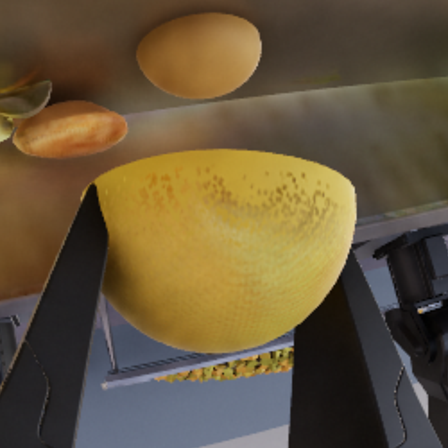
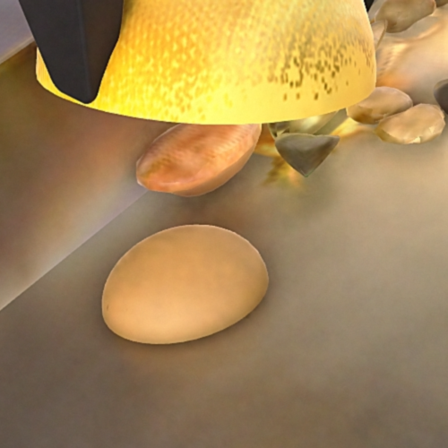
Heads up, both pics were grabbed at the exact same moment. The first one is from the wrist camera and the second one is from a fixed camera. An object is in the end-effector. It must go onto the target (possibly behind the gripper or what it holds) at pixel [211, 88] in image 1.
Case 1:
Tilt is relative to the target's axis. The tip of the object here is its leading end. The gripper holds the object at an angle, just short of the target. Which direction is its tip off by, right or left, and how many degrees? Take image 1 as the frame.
Right, 14.6 degrees

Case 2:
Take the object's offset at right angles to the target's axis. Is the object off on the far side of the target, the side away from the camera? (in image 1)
No

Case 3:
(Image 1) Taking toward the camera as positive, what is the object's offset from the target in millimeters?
6.4 mm

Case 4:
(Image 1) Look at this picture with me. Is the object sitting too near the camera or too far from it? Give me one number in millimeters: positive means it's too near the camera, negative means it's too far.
+6.4 mm

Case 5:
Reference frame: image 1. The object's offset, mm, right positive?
-5.5 mm

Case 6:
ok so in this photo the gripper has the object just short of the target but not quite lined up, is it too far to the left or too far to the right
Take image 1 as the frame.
too far to the left

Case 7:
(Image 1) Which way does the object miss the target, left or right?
left

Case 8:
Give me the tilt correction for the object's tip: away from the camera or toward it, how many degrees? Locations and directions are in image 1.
Toward the camera, 5.5°
